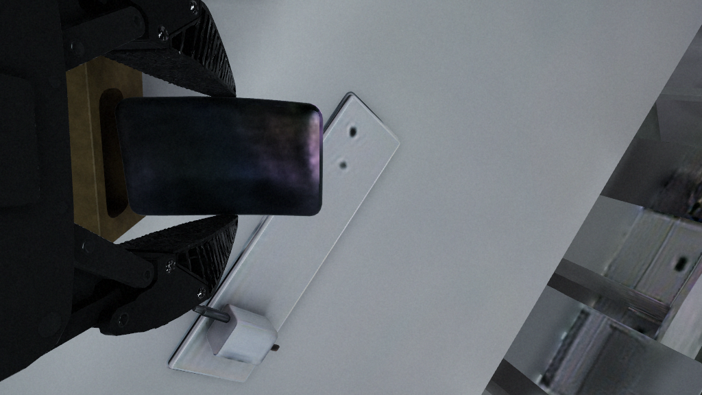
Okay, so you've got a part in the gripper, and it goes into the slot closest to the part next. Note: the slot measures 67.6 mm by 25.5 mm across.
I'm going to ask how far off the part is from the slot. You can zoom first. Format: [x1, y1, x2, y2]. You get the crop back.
[10, 0, 380, 370]
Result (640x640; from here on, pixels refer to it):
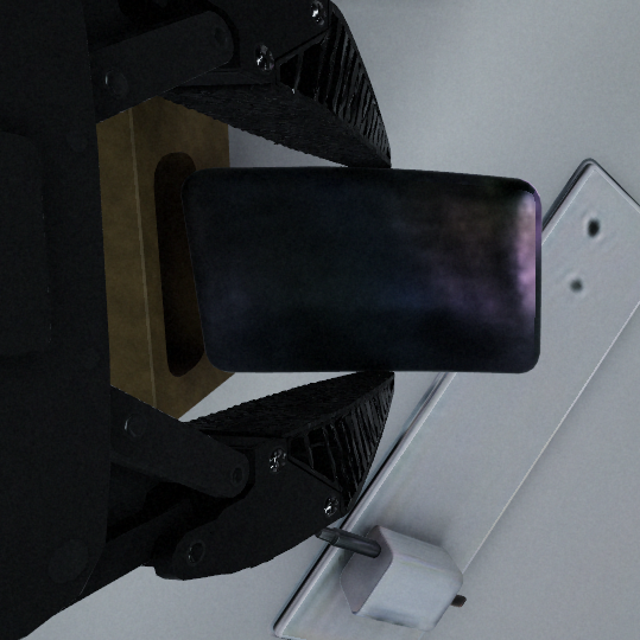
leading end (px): (198, 269)
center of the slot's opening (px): (182, 266)
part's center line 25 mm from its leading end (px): (282, 271)
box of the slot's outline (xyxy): [153, 151, 206, 375]
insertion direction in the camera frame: [-0.99, -0.08, -0.14]
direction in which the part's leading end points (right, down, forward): [-1.00, -0.02, -0.07]
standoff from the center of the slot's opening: 5 mm
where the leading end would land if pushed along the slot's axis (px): (182, 267)
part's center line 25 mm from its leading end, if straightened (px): (285, 276)
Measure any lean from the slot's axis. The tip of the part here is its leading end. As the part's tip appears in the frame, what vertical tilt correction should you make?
Tip tilted up
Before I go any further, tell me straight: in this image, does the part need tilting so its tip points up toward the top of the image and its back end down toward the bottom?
Yes
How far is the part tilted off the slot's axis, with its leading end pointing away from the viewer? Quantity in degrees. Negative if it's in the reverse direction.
4.2
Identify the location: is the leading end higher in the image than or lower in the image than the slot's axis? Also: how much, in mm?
0 mm
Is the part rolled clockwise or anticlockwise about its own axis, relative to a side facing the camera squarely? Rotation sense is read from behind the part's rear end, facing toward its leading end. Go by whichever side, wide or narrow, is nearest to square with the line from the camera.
anticlockwise
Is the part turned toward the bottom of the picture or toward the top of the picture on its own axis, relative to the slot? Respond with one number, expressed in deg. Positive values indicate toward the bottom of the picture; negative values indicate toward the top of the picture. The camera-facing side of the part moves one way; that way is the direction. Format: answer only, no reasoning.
-0.8
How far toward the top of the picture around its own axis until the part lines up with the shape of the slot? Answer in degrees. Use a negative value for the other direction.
-0.8
